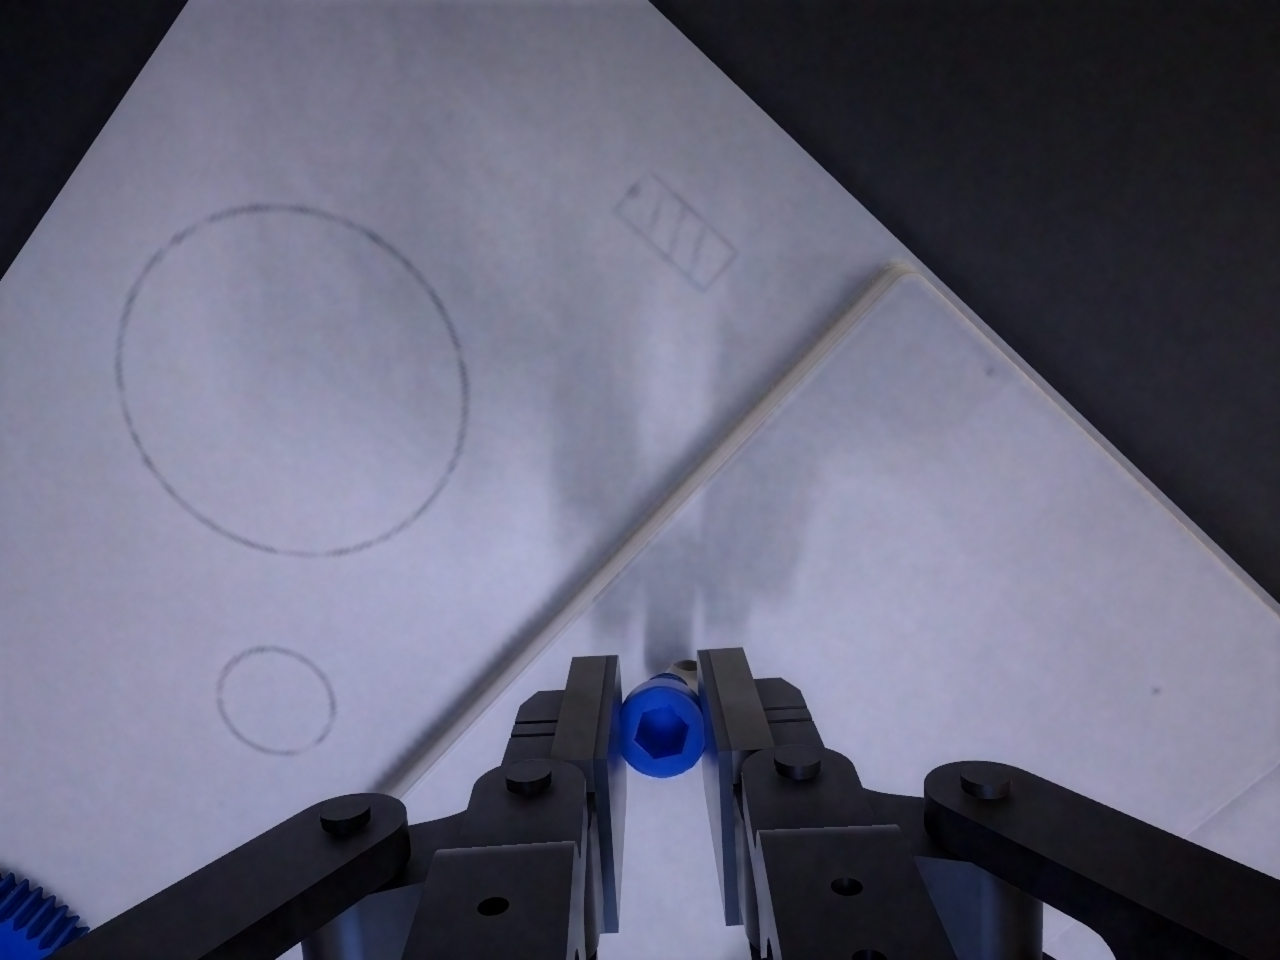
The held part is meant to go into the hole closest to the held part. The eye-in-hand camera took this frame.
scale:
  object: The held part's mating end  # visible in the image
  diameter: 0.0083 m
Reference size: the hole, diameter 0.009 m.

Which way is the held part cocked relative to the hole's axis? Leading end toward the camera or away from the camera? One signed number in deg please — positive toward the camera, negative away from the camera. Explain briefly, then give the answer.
If it were straight, the held part would be seen about 28° from end-on
It's seen about 10° from end-on
Its rear end leans 28 - 10 = 18° toward the camera, so its leading end points away from the camera
So: -18
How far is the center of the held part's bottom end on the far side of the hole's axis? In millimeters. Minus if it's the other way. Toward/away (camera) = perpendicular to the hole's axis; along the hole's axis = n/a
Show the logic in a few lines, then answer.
Leading end at (666, 697), hole at (688, 684)
Gap along the axis ≈ 5.6 mm
Pushed straight in, it lands at (667, 681)
Its miss has a component of 1.6 px toward the camera
Scale that way ≈ 5.24 px/mm
Offset = 1.6 / 5.24 = 0.3 mm
So: -0.3
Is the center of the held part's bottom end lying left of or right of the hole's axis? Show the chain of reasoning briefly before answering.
Leading end at (666, 697), hole at (688, 684)
Gap along the axis ≈ 5.6 mm
Pushed straight in, it lands at (667, 681)
Its miss has a component of 21.1 px left
Scale that way ≈ 5.82 px/mm
Offset = 21.1 / 5.82 = 3.6 mm
So: left
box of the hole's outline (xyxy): [663, 660, 714, 708]
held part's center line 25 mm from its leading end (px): (661, 728)
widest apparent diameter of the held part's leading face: 51 px
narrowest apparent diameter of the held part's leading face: 49 px
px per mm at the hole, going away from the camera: 5.2
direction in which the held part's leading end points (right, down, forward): [0.05, 0.03, 1.00]
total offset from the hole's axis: 3.6 mm
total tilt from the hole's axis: 18°
